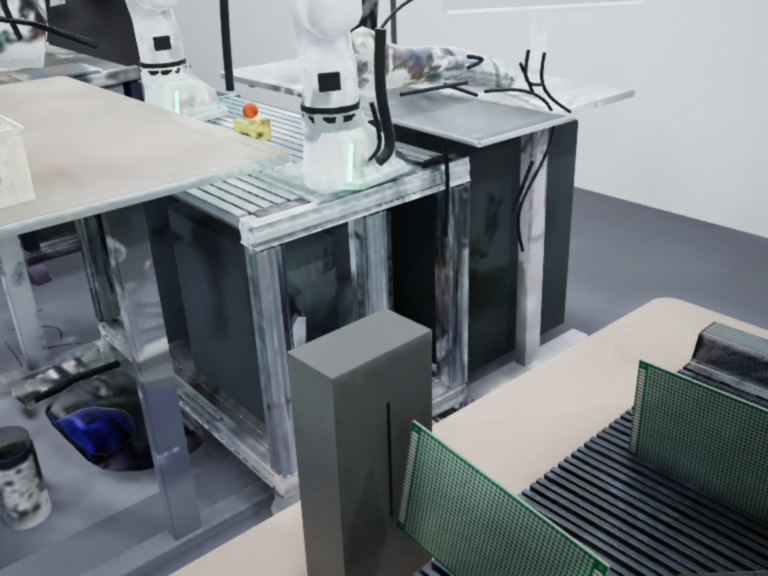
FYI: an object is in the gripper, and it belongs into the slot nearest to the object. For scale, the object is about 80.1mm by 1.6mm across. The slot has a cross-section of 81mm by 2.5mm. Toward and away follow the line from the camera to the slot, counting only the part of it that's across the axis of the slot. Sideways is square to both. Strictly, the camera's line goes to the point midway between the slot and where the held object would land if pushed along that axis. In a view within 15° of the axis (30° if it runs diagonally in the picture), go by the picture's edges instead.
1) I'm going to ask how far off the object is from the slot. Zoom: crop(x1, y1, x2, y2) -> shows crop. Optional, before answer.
crop(360, 326, 610, 576)
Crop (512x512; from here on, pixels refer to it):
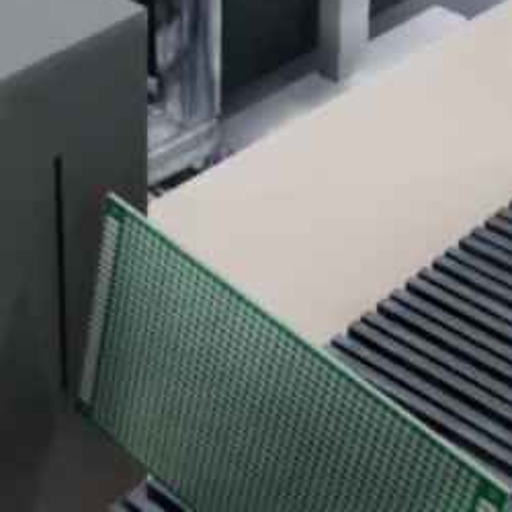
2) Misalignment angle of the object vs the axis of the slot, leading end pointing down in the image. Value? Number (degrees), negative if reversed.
-5
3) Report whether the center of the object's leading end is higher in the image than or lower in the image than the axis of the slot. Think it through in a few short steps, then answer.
Leading end at (91, 305), slot at (61, 281)
Gap along the axis ≈ 11.4 mm
Pushed straight in, it lands at (62, 286)
Its miss has a component of 3.4 px down in the image
Scale that way ≈ 3.71 px/mm
Offset = 3.4 / 3.71 = 0.9 mm
Final answer: Lower
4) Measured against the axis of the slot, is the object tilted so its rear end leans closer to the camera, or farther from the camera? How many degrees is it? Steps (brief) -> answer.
If it were straight, the object would be seen about 56° from end-on
It's seen about 64° from end-on
Its rear end leans 64 - 56 = 8° farther from the camera, so its leading end points closer to the camera
Final answer: Farther, 8°
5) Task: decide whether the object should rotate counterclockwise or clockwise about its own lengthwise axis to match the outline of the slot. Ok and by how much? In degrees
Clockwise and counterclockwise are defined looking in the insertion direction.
Counterclockwise, 1°
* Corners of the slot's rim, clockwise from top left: (54, 159), (61, 155), (68, 393), (61, 398)
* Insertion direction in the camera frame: [-0.68, -0.30, 0.67]
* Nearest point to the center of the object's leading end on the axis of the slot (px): (90, 300)
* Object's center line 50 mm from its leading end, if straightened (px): (231, 397)
